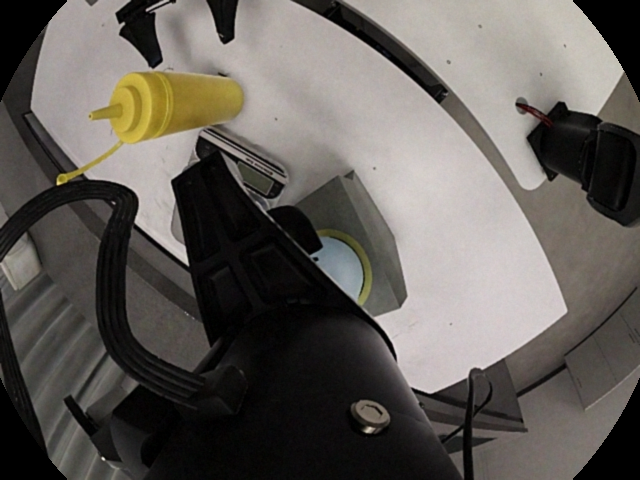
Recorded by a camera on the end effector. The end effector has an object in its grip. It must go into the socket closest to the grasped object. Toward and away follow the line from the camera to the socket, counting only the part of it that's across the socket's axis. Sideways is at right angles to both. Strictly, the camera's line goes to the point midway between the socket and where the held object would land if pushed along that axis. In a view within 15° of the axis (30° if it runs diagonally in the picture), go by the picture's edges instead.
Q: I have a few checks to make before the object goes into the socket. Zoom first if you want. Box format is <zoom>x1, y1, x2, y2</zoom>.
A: <zoom>250, 190, 400, 340</zoom>
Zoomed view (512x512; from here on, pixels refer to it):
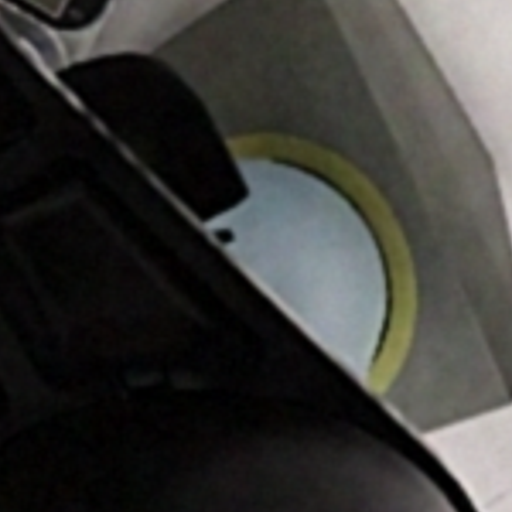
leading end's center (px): [244, 296]
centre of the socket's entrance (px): [267, 289]
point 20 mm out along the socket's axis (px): [231, 304]
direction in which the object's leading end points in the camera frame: [0.15, -0.14, 0.98]
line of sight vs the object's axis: 19°
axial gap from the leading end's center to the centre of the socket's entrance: 18 mm
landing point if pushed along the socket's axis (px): [276, 283]
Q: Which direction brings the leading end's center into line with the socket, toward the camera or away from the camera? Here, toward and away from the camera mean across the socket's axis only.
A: away
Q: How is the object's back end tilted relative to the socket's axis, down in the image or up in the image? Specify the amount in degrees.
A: down, 12°
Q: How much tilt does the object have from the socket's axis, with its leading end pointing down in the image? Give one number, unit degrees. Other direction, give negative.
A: -12
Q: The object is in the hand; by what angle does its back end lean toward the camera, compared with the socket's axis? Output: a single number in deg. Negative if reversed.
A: +19
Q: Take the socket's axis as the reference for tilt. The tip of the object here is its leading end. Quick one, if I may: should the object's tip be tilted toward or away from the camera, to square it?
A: Toward
